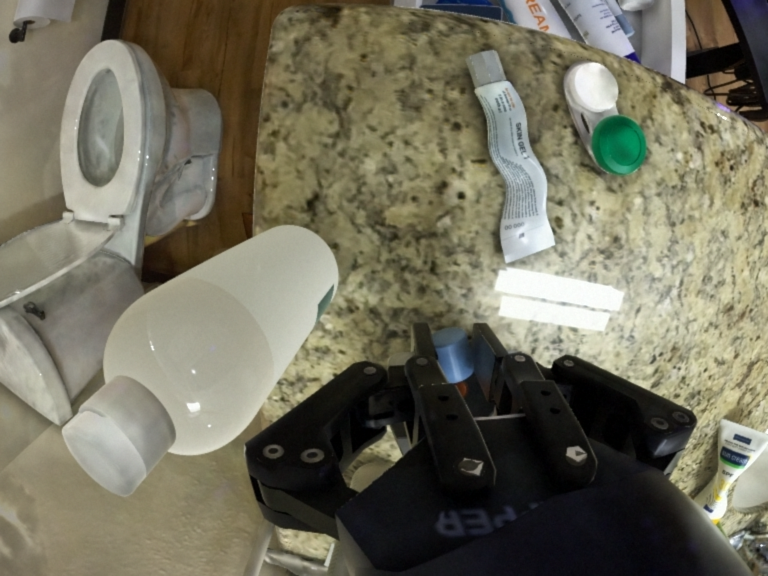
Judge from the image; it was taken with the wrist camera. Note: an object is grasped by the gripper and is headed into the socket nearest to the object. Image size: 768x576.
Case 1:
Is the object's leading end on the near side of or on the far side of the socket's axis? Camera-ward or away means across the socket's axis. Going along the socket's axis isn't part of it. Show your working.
Leading end at (454, 371), socket at (444, 392)
Gap along the axis ≈ 9.0 mm
Pushed straight in, it lands at (457, 386)
Its miss has a component of 3.0 px to the far side
Scale that way ≈ 1.16 px/mm
Offset = 3.0 / 1.16 = 2.6 mm
Answer: Far side
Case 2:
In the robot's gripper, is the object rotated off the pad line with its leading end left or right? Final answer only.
Right
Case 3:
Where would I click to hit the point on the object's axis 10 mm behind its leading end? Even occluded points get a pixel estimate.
(449, 354)
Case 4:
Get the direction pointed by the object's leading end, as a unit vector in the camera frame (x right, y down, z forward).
[0.29, 0.92, 0.24]
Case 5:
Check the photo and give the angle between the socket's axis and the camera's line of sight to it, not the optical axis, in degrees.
54
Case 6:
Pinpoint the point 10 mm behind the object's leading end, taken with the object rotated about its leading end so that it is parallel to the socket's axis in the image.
(450, 354)
